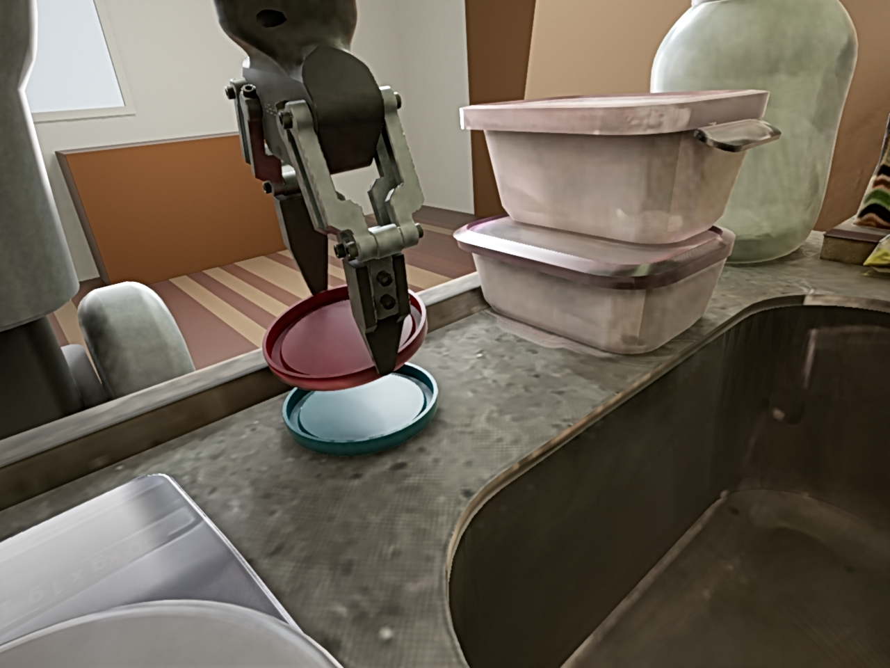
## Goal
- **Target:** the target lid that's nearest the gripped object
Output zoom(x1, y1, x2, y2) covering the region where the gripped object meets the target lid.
zoom(170, 260, 480, 570)
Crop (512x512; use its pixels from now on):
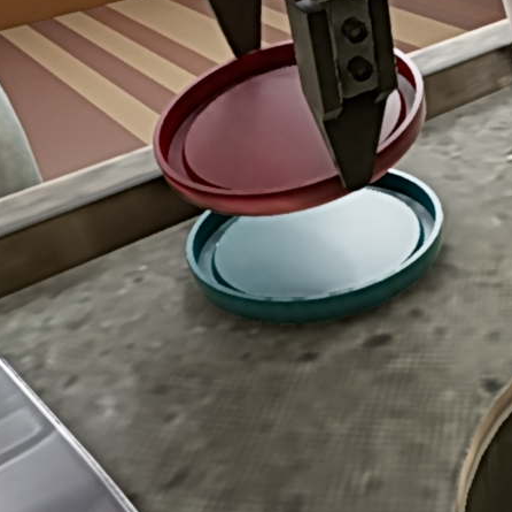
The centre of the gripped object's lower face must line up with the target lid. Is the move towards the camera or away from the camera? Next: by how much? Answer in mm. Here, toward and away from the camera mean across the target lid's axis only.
0.4 mm towards
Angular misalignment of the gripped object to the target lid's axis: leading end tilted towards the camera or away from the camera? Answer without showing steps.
away
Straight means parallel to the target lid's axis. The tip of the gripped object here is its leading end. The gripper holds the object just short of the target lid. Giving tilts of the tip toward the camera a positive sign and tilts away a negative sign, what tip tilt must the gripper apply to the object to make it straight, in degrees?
+9°
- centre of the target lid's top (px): x=316, y=223
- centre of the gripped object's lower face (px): x=295, y=129
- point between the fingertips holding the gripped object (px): x=301, y=135
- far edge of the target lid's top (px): x=306, y=166
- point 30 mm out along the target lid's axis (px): x=302, y=139
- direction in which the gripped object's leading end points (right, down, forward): [0.14, 0.81, 0.57]
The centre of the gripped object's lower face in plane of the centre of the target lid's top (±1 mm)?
no
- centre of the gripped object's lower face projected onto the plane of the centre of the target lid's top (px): x=310, y=223
